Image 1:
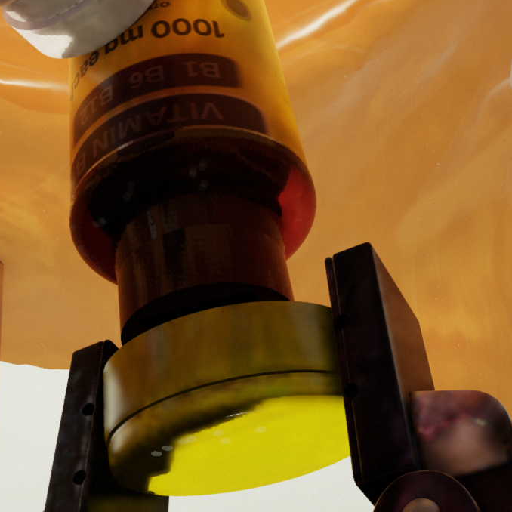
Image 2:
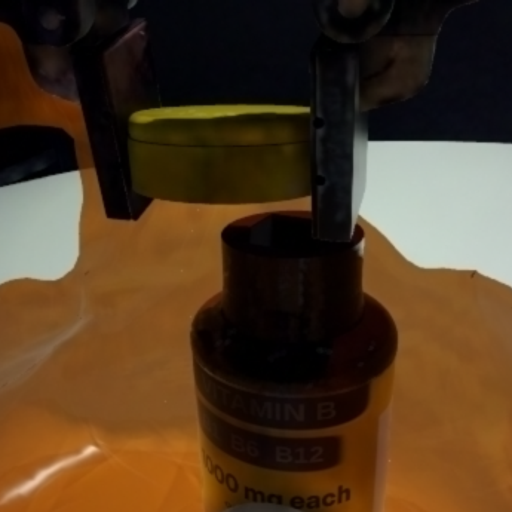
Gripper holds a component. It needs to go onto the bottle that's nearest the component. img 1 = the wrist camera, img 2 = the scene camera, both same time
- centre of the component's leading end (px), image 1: (232, 360)
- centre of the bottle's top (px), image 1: (210, 331)
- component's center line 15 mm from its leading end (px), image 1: (250, 459)
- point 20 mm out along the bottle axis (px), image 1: (224, 438)
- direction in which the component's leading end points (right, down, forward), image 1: [-0.17, -0.79, 0.58]
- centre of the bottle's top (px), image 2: (291, 231)
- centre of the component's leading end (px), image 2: (227, 183)
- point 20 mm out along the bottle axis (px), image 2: (292, 145)
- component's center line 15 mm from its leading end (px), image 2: (228, 109)
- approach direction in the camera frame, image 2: [0.06, 0.92, 0.39]
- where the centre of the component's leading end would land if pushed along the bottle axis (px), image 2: (230, 250)
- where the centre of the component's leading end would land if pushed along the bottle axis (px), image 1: (220, 278)
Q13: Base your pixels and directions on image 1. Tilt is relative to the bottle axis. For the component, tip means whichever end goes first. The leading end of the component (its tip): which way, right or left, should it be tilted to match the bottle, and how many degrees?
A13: Right, 2°
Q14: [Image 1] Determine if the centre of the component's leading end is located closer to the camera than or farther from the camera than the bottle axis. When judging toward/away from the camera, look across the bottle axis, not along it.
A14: closer
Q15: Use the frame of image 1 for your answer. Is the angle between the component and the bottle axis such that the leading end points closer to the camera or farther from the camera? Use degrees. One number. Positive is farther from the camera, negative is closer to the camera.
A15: -5
